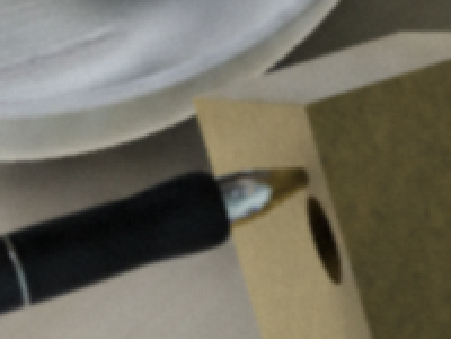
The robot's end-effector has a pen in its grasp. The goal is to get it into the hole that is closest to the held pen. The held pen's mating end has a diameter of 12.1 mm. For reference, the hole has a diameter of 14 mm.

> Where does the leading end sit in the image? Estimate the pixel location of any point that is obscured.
[306, 176]

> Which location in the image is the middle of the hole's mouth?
[324, 240]

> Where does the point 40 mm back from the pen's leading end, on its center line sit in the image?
[55, 257]

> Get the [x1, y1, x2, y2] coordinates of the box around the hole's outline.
[307, 195, 341, 285]

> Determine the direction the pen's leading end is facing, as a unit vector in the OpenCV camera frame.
[0.93, -0.30, 0.19]

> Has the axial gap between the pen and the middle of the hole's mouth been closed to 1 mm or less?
yes

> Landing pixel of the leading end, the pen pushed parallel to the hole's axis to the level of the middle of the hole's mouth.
[307, 175]

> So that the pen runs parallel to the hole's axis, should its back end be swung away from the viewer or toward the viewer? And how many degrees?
toward, 1 deg

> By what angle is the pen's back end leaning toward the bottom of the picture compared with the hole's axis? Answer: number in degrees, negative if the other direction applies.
1

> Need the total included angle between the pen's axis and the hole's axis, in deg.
1 deg

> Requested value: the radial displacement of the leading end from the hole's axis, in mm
10.2 mm
